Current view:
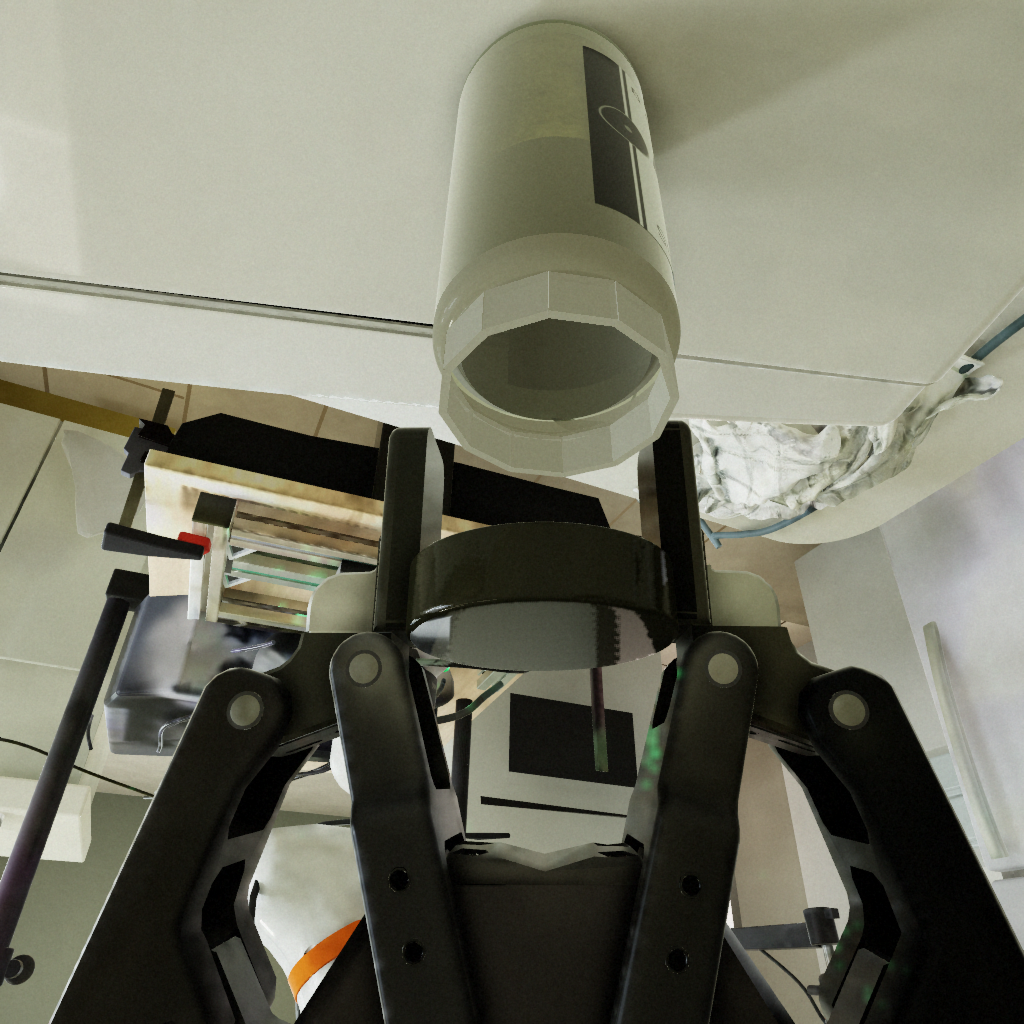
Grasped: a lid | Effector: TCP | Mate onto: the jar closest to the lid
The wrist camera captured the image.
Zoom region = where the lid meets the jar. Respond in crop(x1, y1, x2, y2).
crop(180, 210, 720, 750)
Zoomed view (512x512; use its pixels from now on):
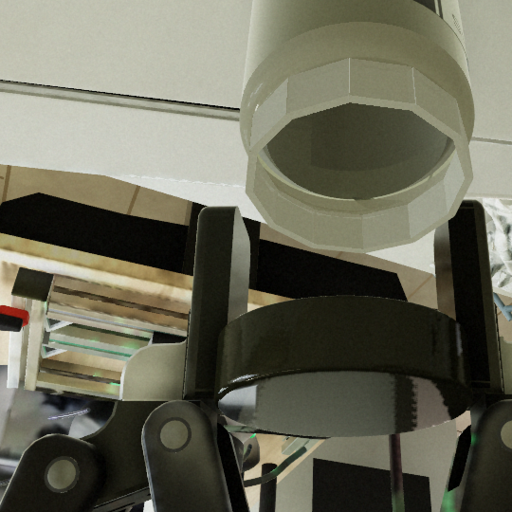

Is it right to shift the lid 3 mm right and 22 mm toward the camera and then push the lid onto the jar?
No. Tilt the lid's back end 9 degrees toward the camera, pivoting on its leading end. Then make that move, and guide it straight on.

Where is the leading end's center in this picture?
[341, 345]

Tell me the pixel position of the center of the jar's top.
[357, 185]

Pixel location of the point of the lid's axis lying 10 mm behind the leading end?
[342, 399]

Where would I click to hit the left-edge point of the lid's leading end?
[220, 347]

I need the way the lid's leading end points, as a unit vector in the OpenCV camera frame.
[0.00, -0.90, 0.43]

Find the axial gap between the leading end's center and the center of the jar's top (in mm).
19 mm

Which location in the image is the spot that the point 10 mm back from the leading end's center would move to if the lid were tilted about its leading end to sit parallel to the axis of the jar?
[342, 396]

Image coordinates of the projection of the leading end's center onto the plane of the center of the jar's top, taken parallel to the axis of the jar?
[341, 260]
